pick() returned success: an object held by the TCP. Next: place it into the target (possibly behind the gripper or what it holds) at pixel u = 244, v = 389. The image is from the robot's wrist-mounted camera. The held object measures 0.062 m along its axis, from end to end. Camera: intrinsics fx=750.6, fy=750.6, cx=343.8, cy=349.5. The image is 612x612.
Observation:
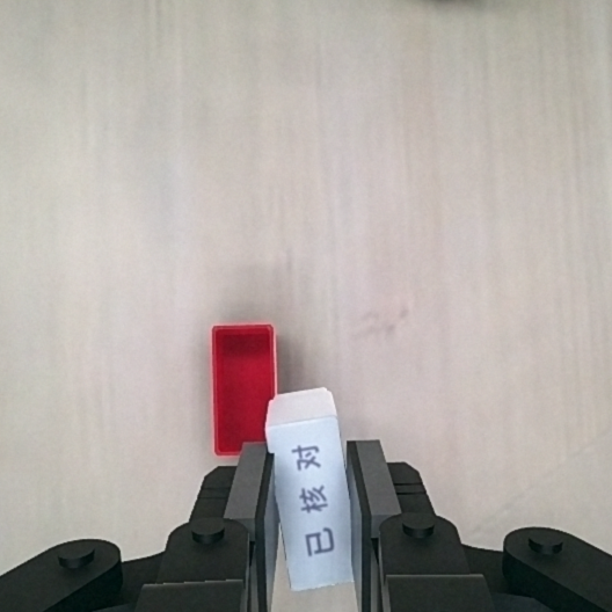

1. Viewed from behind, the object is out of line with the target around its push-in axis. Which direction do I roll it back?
Clockwise
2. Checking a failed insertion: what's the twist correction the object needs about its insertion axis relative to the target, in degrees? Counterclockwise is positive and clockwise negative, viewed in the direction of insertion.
-7°
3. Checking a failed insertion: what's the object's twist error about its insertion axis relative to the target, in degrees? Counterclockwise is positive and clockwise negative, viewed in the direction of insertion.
7°
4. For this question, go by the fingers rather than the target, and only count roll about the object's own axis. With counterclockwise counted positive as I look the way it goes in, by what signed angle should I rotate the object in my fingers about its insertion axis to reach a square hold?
-8°
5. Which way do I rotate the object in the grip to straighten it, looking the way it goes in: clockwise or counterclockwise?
clockwise
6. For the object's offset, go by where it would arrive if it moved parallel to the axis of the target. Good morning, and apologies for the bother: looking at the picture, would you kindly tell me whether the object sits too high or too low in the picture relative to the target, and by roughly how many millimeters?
Too low, by 17.3 mm
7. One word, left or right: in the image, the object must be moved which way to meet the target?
left
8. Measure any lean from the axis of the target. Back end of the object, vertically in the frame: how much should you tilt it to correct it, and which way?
5°, up
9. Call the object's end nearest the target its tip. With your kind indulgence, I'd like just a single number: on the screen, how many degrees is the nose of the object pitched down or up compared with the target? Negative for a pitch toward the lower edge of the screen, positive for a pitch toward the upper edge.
+5°
